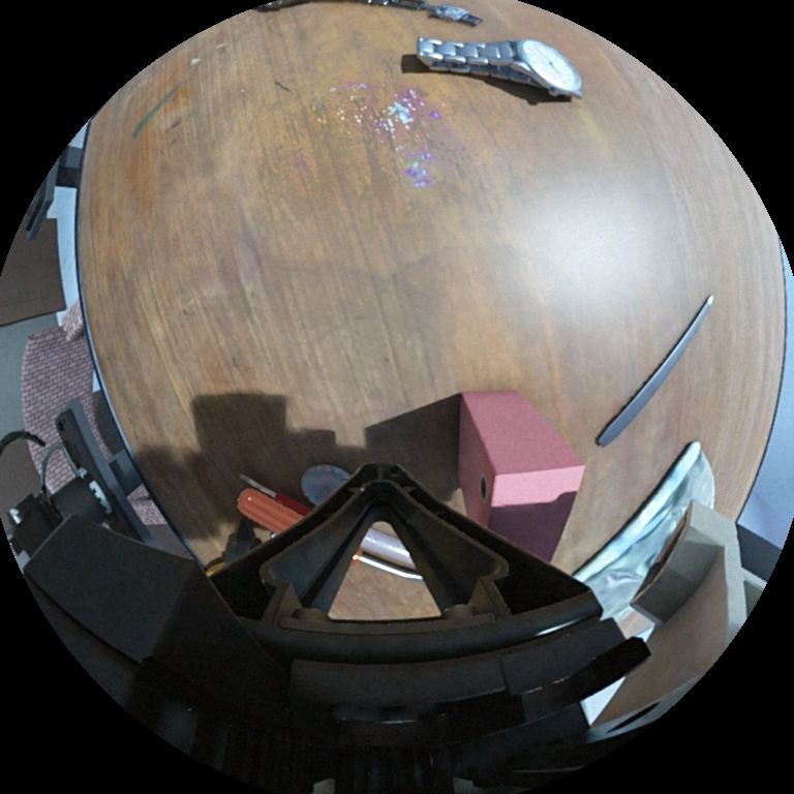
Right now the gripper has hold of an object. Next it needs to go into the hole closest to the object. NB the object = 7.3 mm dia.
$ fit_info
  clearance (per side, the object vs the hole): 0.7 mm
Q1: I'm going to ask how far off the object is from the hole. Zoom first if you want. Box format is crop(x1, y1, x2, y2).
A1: crop(320, 320, 570, 570)
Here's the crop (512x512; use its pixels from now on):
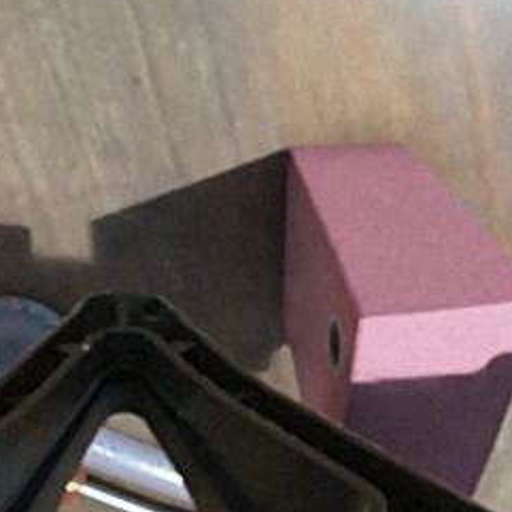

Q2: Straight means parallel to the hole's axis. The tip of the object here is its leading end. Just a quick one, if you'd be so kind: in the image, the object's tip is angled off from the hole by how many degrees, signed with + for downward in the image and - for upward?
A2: +5°

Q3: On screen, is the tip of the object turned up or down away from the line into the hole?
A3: down

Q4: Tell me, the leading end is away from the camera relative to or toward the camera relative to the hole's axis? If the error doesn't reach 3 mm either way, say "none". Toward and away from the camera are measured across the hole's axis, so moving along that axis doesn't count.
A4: none
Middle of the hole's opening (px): (334, 345)
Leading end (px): (165, 336)
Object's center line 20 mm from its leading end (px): (49, 325)
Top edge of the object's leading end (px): (167, 314)
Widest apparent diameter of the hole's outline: 50 px
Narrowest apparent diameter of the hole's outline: 11 px
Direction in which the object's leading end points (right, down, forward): [0.99, 0.05, -0.10]
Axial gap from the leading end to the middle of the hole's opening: 28.2 mm
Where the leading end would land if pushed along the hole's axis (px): (333, 328)
